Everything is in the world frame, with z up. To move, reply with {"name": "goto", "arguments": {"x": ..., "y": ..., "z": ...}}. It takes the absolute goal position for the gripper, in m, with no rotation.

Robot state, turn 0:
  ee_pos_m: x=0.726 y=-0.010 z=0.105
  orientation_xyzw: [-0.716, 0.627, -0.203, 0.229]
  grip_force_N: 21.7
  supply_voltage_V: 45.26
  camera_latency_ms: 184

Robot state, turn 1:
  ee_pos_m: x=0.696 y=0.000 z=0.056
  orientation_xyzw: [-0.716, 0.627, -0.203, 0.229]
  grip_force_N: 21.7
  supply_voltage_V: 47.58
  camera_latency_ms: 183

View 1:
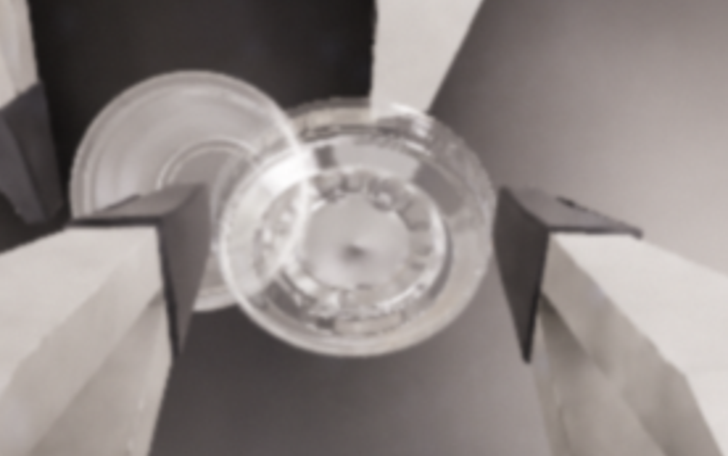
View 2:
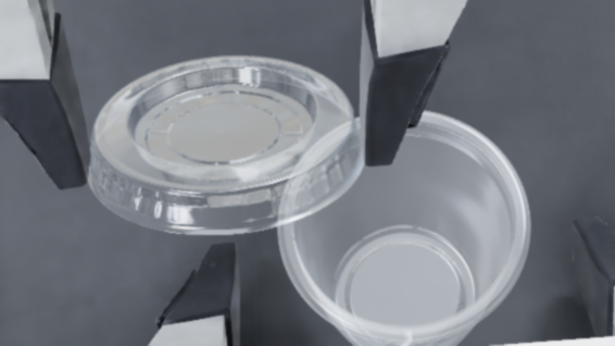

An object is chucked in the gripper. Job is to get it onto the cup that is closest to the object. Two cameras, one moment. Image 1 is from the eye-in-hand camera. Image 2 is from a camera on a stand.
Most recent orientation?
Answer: [-0.716, 0.627, -0.203, 0.229]

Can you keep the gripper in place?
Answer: {"name": "goto", "arguments": {"x": 0.696, "y": 0.000, "z": 0.056}}

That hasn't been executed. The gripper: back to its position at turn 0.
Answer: {"name": "goto", "arguments": {"x": 0.726, "y": -0.010, "z": 0.105}}
